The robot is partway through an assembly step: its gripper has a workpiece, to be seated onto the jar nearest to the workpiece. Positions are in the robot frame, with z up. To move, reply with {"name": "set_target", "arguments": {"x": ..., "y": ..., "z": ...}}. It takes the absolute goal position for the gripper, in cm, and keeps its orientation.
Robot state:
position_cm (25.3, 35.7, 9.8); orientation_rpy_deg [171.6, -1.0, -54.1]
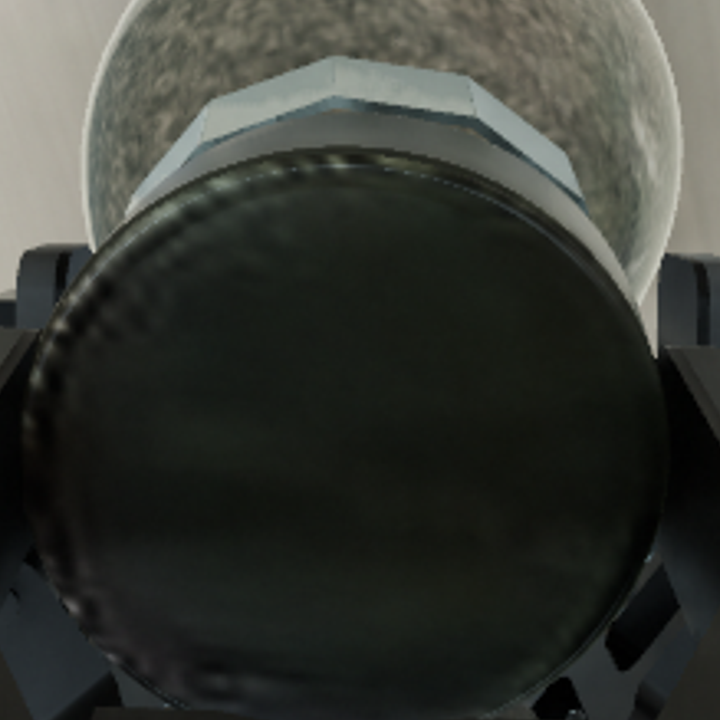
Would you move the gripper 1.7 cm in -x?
{"name": "set_target", "arguments": {"x": 23.6, "y": 35.7, "z": 9.8}}
